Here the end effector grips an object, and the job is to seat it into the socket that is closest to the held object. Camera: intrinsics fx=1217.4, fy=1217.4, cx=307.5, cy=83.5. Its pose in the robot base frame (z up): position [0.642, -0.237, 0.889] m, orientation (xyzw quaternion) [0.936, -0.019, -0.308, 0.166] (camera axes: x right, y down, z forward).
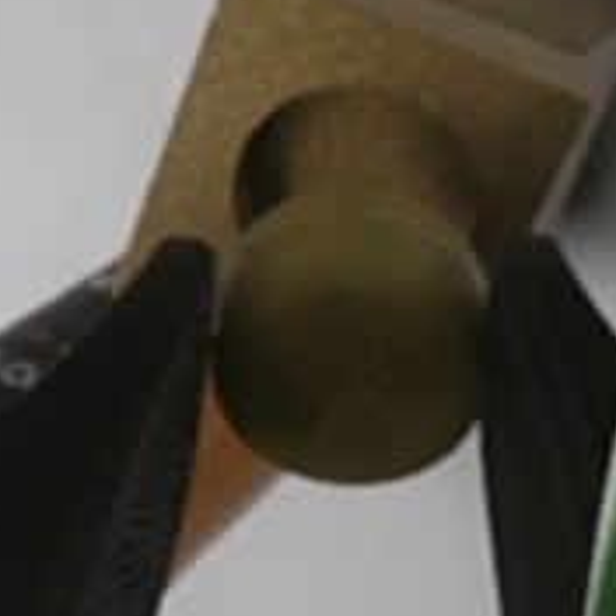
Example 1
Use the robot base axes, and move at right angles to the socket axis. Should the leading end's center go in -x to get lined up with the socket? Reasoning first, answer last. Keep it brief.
Move right ≈ -2.2 mm, along [0.84, -0.29, -0.46]
Move away from the camera ≈ 0.2 mm, along [-0.25, -0.96, 0.14]
x: -2.2 × 0.84 + 0.2 × -0.25 = -1.9 mm
Final answer: yes
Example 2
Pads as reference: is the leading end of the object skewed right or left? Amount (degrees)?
0°
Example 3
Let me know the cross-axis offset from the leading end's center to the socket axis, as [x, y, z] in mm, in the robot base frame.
[-1.9, 0.4, 1.1]
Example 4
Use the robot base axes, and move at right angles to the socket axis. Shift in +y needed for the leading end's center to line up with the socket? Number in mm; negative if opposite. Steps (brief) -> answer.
Move right ≈ -2.2 mm, along [0.84, -0.29, -0.46]
Move away from the camera ≈ 0.2 mm, along [-0.25, -0.96, 0.14]
y: -2.2 × -0.29 + 0.2 × -0.96 = 0.4 mm
Final answer: 0.4
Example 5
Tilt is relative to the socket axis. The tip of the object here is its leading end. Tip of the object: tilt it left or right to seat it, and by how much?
Right by 4°
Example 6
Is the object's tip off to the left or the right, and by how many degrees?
The left, 4°
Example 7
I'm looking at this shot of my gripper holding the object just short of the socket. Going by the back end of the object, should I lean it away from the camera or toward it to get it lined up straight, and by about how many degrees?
Toward the camera, 9°
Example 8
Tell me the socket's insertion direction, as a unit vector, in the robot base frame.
[-0.48, 0.00, -0.88]
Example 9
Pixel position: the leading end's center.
(353, 296)
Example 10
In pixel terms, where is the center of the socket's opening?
(353, 200)
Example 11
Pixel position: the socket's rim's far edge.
(334, 307)
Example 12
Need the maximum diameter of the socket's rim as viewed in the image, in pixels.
246 px
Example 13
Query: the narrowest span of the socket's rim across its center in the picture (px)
224 px
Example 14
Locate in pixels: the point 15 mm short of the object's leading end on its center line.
(348, 382)
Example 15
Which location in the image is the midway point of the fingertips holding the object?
(353, 322)
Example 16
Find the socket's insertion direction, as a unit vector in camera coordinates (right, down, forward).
[0.12, -0.32, 0.94]
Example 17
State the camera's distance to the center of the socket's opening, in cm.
17.3 cm
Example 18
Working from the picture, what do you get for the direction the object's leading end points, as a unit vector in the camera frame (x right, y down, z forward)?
[0.07, -0.47, 0.88]
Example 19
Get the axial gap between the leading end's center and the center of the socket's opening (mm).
27.8 mm
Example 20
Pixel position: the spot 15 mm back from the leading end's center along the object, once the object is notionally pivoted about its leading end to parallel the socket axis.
(342, 363)
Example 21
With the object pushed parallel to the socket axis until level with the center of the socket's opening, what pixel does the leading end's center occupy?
(369, 201)
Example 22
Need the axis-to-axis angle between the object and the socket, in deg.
10°
